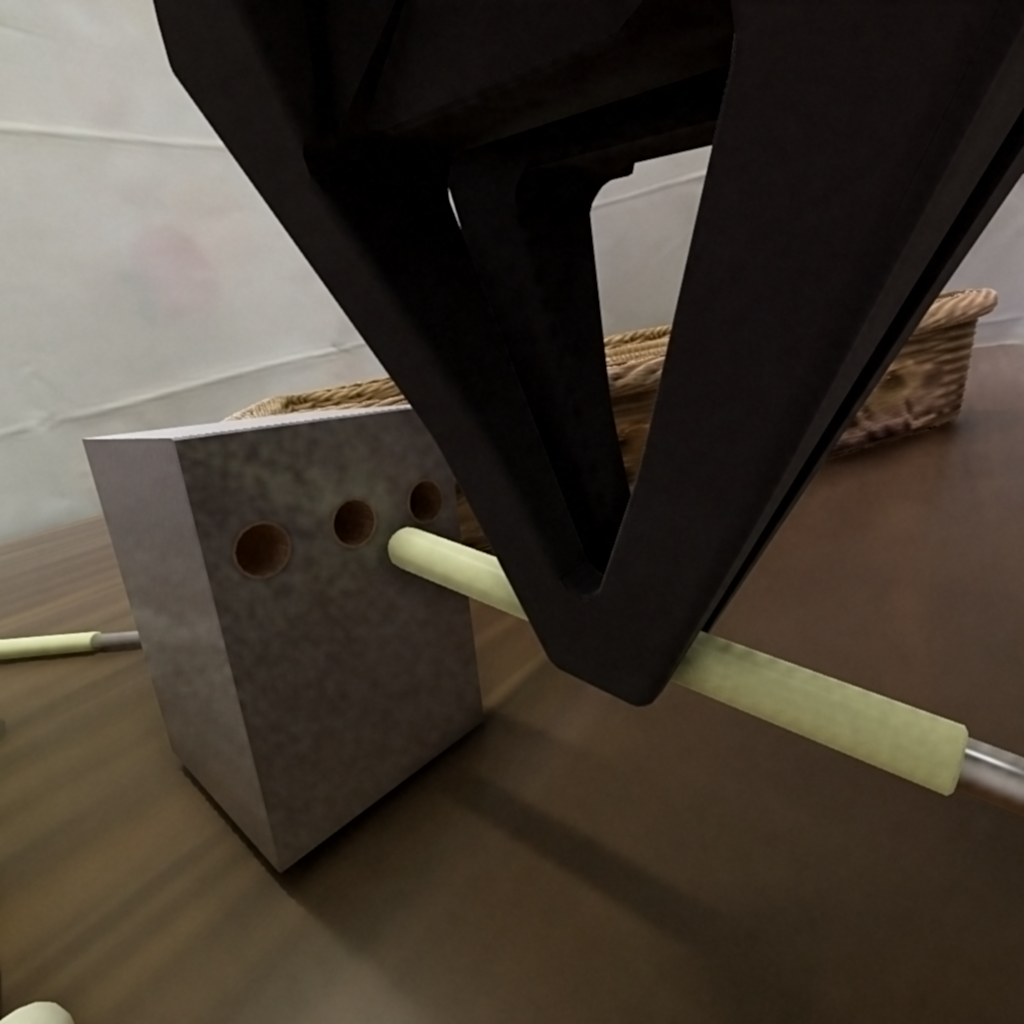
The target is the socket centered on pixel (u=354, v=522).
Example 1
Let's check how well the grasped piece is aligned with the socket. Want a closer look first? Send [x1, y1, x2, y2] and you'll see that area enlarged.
[300, 430, 530, 660]
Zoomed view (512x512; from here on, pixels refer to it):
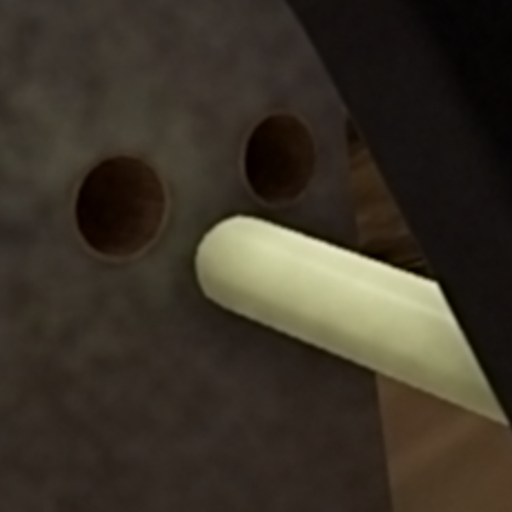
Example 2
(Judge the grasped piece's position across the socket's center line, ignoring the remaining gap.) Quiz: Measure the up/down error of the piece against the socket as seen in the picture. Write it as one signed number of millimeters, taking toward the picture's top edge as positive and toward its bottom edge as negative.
-2.3 mm
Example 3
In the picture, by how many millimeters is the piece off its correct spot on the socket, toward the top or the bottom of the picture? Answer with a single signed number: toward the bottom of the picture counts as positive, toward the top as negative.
+2.3 mm
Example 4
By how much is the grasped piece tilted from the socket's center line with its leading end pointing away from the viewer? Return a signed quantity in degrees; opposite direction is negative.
-2
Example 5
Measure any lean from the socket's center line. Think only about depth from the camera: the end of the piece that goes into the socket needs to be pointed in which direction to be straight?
Away from the camera
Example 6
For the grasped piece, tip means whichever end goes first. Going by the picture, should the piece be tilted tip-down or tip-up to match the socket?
tip-down
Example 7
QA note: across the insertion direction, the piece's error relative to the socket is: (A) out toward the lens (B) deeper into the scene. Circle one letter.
B
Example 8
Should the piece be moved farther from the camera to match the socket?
No
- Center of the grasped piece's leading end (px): [220, 255]
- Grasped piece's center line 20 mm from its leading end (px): [394, 322]
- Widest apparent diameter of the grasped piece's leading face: 84 px
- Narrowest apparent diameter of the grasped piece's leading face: 63 px
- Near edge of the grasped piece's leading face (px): [187, 249]
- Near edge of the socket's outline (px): [76, 197]
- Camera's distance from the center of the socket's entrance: 9.7 cm
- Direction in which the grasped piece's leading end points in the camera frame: [-0.75, -0.20, 0.63]
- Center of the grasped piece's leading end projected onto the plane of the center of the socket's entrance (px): [199, 250]
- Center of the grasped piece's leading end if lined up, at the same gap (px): [142, 210]
